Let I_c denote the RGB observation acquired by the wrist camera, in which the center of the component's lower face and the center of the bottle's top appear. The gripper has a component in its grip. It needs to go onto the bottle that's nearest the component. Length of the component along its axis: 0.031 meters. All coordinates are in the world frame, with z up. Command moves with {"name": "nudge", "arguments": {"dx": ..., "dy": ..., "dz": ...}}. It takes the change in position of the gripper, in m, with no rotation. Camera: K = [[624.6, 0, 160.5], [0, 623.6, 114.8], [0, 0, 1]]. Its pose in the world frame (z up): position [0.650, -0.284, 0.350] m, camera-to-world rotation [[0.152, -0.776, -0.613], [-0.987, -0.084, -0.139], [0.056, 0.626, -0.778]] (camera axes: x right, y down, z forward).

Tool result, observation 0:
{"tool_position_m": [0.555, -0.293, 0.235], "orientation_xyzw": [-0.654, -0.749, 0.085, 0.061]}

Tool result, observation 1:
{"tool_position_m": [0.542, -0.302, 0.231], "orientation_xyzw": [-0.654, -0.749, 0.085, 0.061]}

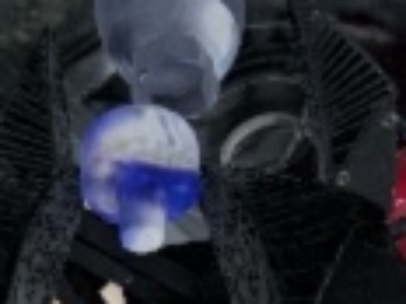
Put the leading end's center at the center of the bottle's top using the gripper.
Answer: {"name": "nudge", "arguments": {"dx": 0.006, "dy": -0.010, "dz": -0.018}}
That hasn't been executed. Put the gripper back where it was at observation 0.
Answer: {"name": "nudge", "arguments": {"dx": 0.013, "dy": 0.009, "dz": 0.004}}
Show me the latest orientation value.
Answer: [-0.654, -0.749, 0.085, 0.061]
